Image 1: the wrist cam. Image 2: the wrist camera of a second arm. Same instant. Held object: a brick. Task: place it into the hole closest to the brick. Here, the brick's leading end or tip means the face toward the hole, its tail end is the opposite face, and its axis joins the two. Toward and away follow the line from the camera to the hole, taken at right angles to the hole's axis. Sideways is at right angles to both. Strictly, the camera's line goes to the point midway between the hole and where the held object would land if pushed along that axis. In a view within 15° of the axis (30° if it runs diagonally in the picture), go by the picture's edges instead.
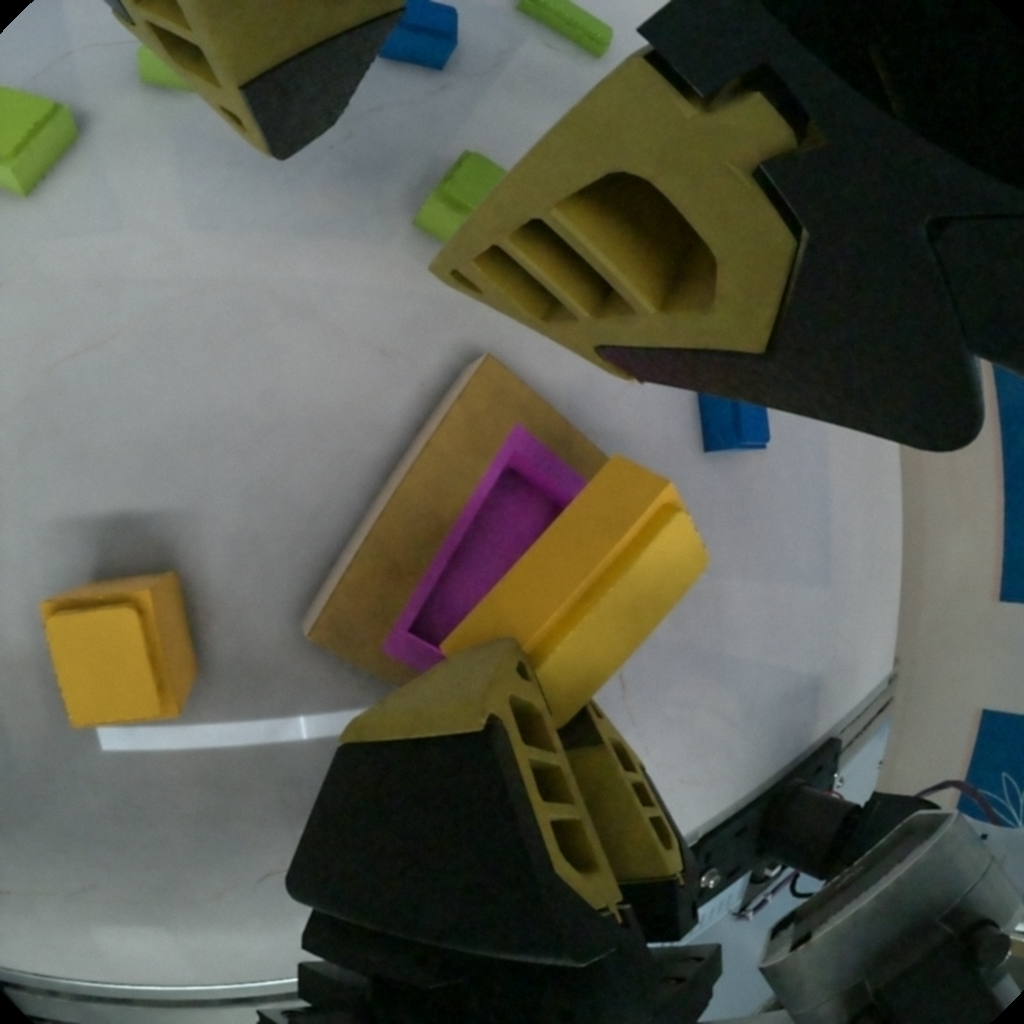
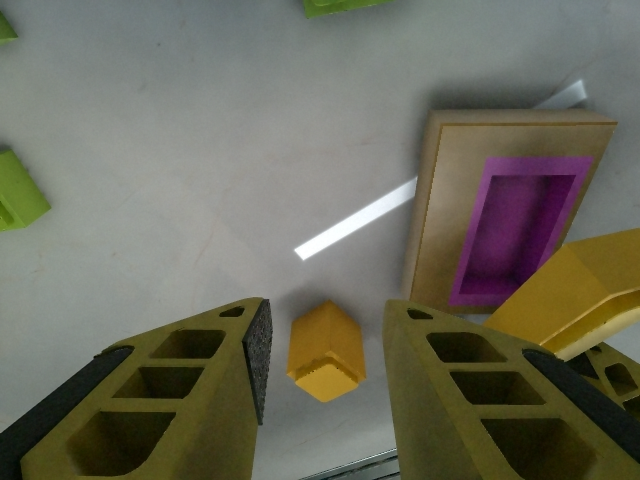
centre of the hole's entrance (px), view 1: (504, 566)
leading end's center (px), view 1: (559, 579)
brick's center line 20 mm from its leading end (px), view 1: (607, 622)
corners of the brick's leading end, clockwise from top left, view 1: (615, 452), (658, 520), (510, 683), (438, 646)
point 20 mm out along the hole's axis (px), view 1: (537, 573)
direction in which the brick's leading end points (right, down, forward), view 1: [-0.49, -0.41, 0.76]
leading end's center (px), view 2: (545, 286)
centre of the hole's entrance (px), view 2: (510, 241)
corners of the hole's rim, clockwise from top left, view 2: (492, 175), (576, 174), (525, 294), (458, 294)
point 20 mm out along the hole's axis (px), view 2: (531, 268)
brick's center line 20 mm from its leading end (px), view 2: (581, 332)
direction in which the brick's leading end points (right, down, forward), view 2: [-0.28, -0.76, 0.58]
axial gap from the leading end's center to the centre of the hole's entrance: 30.9 mm
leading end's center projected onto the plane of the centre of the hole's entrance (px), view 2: (511, 241)
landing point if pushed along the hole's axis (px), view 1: (504, 568)

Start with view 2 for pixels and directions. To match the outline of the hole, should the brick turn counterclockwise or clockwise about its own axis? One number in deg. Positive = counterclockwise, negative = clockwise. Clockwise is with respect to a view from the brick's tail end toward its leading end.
+4

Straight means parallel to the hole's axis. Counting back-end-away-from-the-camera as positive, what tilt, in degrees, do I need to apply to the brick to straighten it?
-25 degrees

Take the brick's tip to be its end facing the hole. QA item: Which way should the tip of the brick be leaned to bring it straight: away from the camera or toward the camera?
The tip should be leaned 25° away from the camera.

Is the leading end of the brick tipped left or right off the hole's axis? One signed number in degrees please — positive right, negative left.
0
